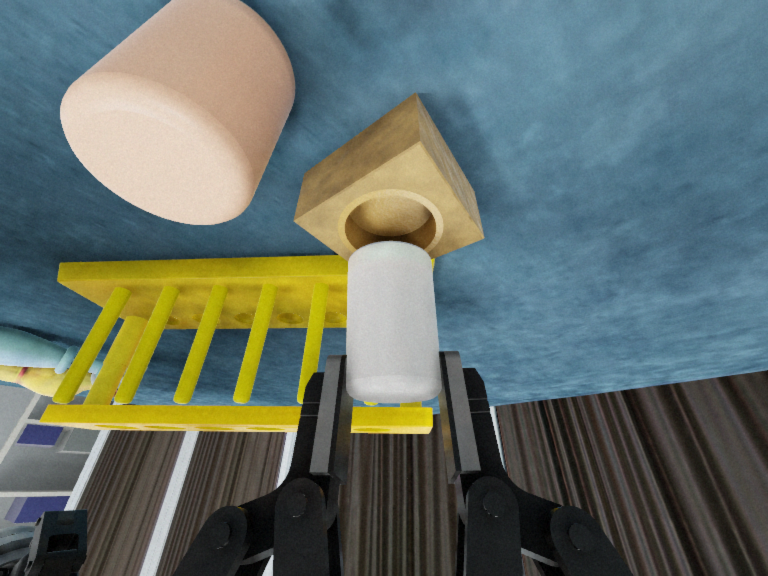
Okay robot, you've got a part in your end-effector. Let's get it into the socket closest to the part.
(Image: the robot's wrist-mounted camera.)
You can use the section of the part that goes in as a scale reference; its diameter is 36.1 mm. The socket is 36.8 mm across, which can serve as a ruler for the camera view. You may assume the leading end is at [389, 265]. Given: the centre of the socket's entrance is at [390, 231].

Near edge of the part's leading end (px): [389, 240]
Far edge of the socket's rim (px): [390, 259]
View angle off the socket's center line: 47.2°
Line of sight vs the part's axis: 58.3°
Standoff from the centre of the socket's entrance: 5.5 mm
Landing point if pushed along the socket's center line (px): [389, 255]
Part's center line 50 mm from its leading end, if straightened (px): [389, 380]
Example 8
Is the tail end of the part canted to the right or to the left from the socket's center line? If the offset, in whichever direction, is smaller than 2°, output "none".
none
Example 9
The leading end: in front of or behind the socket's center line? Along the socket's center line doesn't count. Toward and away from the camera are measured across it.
Behind
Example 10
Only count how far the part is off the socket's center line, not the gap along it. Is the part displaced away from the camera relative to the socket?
Yes
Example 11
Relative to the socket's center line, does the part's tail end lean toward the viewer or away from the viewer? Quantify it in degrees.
Away, 5.0°
